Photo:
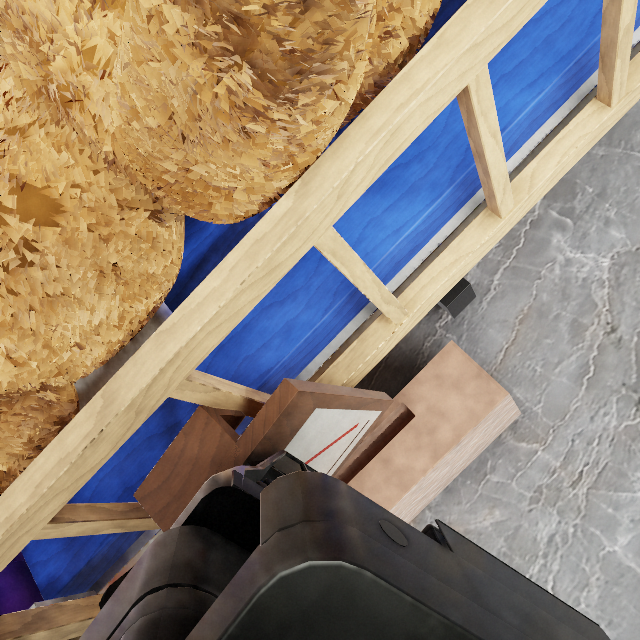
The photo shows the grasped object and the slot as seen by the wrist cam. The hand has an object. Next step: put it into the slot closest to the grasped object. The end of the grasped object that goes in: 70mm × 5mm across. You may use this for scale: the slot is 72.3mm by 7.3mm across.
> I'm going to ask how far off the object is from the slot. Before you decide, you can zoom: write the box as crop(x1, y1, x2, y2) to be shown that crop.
crop(240, 290, 520, 570)
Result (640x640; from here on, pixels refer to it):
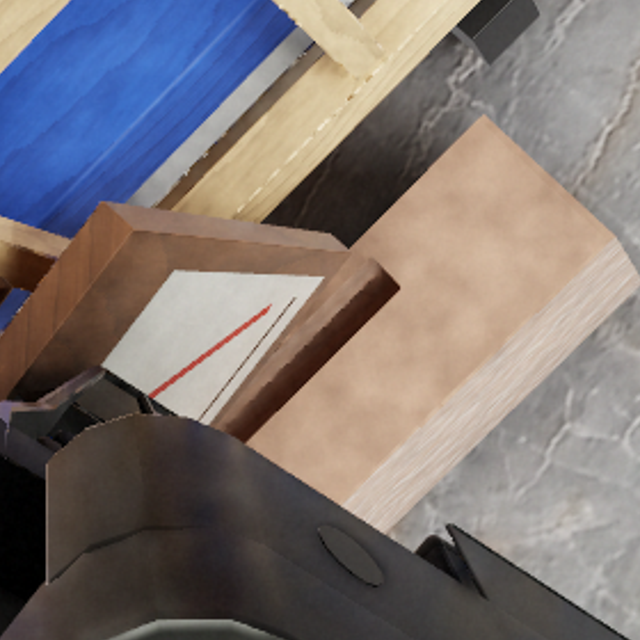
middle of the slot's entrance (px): (231, 425)
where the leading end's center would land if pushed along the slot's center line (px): (221, 412)
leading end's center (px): (209, 410)

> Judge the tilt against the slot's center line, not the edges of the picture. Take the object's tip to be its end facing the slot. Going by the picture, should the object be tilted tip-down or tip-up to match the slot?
tip-down
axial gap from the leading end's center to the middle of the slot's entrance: 0.6 cm
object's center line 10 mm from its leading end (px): (185, 415)

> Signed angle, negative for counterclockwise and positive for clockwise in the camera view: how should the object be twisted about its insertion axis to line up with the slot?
6°

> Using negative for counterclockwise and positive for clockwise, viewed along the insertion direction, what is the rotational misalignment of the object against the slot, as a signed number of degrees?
-6°
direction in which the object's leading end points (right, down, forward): [0.38, 0.15, 0.91]

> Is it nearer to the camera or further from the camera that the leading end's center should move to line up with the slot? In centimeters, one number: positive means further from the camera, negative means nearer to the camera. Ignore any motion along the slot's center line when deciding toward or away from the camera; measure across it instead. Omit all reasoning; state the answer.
-0.2
